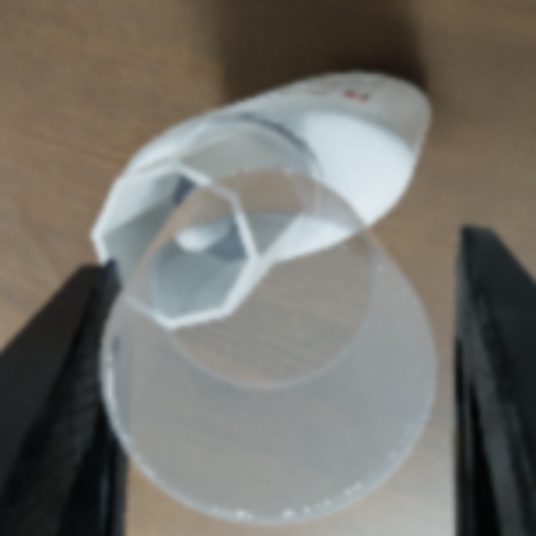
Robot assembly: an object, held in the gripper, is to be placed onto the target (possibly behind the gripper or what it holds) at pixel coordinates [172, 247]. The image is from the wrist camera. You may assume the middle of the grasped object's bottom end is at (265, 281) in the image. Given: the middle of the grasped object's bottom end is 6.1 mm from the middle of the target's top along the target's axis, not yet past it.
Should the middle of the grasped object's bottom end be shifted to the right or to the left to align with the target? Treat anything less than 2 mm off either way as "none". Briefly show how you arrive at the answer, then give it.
Leading end at (265, 281), target at (172, 247)
Gap along the axis ≈ 6.1 mm
Pushed straight on, it lands at (275, 269)
Its miss has a component of 102.5 px to the right
Scale that way ≈ 6.65 px/mm
Offset = 102.5 / 6.65 = 15.4 mm
Answer: left
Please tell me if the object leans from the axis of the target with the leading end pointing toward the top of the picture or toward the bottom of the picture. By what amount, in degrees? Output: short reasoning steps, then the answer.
Leading end at (265, 281)
30 mm back along its center line: (266, 334)
If it were straight, that would be at (199, 360)
The difference has a component of 28.3 px toward the top of the picture
At about 8.63 px/mm, that's 28.3 / 8.63 = 3.3 mm
Its back end leans asin(3.3 / 30) = 6° that way, so its leading end points toward the bottom of the picture
Answer: 6 degrees down
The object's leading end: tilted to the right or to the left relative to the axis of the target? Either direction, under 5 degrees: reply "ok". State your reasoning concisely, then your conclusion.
Leading end at (265, 281)
30 mm back along its center line: (266, 334)
If it were straight, that would be at (199, 360)
The difference has a component of 65.1 px to the right
At about 9.24 px/mm, that's 65.1 / 9.24 = 7.0 mm
Its back end leans asin(7.0 / 30) = 13° that way, so its leading end points to the left
Answer: left
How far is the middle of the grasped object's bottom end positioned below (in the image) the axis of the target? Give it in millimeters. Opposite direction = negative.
2.3
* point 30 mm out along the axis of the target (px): (89, 308)
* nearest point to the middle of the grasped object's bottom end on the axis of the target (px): (158, 257)
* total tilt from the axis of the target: 15 degrees
